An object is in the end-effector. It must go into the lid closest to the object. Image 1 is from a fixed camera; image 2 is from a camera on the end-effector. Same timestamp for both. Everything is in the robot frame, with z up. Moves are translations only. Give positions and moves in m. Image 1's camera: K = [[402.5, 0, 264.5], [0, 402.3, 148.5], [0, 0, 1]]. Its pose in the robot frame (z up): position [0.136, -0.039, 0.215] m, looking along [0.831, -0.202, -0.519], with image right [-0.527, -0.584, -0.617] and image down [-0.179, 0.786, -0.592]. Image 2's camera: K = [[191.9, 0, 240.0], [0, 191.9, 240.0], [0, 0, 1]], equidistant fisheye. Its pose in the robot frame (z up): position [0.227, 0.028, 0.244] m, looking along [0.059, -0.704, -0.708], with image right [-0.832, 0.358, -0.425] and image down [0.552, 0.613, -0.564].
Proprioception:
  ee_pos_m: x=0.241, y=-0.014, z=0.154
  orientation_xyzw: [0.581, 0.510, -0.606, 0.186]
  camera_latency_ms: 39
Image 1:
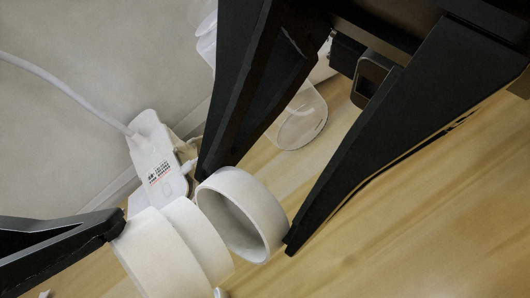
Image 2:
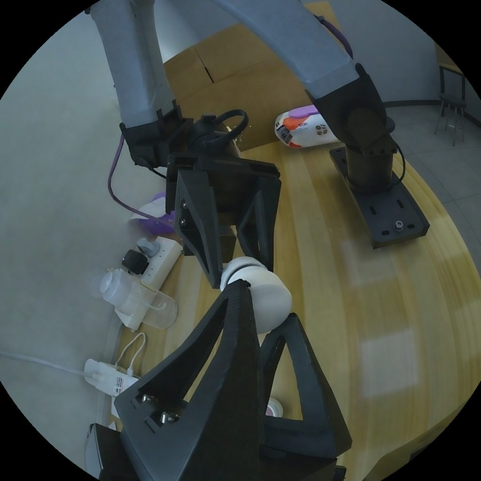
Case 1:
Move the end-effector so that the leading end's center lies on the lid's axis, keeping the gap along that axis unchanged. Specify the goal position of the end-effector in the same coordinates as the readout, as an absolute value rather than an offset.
x=0.241, y=-0.012, z=0.150
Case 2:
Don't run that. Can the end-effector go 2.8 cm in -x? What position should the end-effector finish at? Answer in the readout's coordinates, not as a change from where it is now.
x=0.213, y=-0.014, z=0.154
